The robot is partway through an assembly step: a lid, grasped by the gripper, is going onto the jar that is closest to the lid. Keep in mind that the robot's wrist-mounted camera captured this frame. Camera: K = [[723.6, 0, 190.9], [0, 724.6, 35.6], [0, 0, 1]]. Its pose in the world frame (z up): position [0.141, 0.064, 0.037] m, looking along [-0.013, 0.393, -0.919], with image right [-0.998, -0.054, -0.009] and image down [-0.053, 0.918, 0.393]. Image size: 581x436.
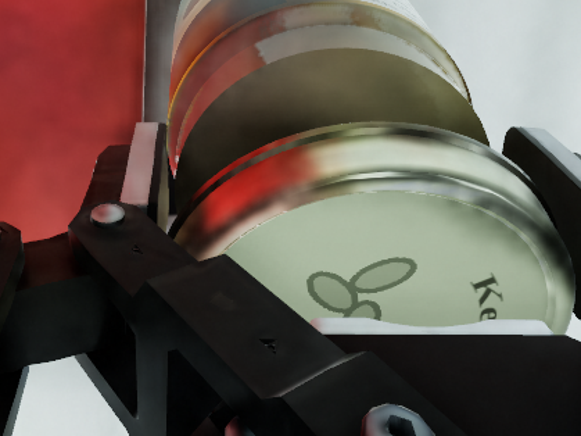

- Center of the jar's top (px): (332, 192)
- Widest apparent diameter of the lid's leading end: 401 px
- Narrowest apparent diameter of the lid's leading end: 277 px
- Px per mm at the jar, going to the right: 4.8
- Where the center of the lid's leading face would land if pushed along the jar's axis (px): (335, 216)
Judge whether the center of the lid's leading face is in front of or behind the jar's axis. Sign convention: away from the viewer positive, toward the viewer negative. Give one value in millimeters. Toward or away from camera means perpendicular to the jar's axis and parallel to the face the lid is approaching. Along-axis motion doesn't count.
+6.3
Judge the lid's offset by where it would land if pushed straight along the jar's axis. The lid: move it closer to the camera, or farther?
Closer
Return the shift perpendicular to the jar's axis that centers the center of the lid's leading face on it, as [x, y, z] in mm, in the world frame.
[1.6, -6.2, 0.0]
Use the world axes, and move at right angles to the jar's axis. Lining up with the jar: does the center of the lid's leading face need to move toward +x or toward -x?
+x
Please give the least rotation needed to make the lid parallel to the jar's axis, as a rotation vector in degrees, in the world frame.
[6, 1, 0]
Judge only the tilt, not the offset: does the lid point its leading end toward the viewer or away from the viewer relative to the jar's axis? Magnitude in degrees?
6° toward
